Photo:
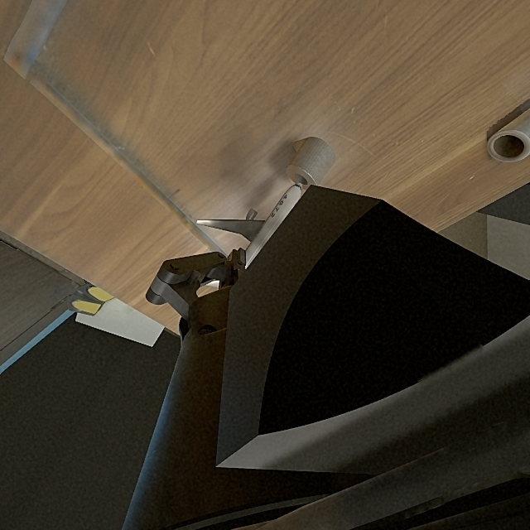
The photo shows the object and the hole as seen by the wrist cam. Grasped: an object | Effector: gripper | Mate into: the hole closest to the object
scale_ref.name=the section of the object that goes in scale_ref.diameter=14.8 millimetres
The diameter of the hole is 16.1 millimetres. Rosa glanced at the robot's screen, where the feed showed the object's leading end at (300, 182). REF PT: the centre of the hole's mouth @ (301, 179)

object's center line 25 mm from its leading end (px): (286, 203)
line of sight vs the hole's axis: 68°
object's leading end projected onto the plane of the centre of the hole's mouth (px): (302, 180)
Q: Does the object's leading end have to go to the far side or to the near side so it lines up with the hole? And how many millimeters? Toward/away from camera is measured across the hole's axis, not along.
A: Unclear from this view: probably between 6.0 mm to the near side and 5.0 mm to the far side. I'd look again from closer, or from another side.
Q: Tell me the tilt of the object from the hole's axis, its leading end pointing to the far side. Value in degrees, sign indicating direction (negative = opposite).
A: -4
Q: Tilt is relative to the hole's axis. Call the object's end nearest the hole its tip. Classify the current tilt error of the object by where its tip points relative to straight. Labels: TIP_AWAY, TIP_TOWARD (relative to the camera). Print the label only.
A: TIP_TOWARD
